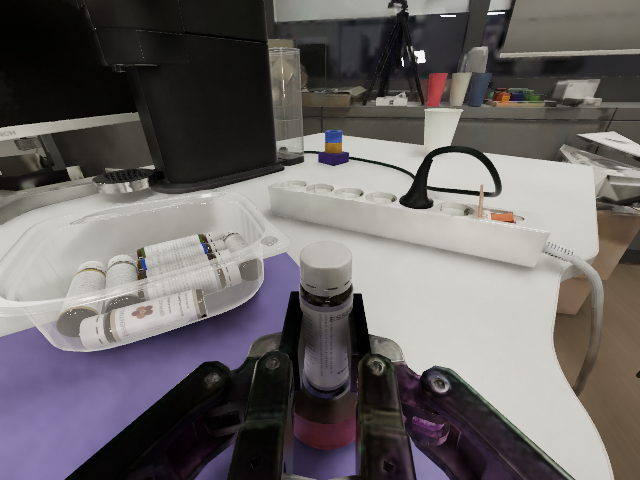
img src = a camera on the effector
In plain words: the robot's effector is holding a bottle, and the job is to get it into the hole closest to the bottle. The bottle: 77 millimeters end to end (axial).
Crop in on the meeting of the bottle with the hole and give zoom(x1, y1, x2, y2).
zoom(220, 210, 410, 400)
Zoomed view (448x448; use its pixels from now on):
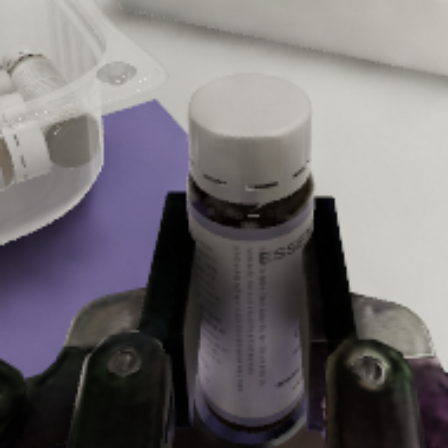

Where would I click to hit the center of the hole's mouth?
(251, 386)

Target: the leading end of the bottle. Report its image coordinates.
(252, 386)

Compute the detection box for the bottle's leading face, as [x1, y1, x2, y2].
[201, 343, 303, 436]

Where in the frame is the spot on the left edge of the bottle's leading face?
(201, 385)

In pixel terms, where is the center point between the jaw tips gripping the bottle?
(251, 232)

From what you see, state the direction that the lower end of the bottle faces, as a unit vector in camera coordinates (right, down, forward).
[0.02, 0.87, 0.49]

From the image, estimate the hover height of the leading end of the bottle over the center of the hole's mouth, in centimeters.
0.24 cm

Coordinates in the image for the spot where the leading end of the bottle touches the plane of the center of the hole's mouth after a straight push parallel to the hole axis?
(252, 393)

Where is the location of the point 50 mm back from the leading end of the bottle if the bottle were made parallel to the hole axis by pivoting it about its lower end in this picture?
(254, 221)

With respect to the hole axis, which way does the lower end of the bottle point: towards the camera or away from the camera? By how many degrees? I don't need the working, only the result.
0°

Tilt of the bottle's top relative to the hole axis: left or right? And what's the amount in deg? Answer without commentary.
left, 1°

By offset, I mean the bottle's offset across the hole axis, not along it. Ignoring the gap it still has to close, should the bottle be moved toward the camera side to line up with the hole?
No

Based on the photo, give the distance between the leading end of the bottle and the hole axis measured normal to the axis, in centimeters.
0.17 cm
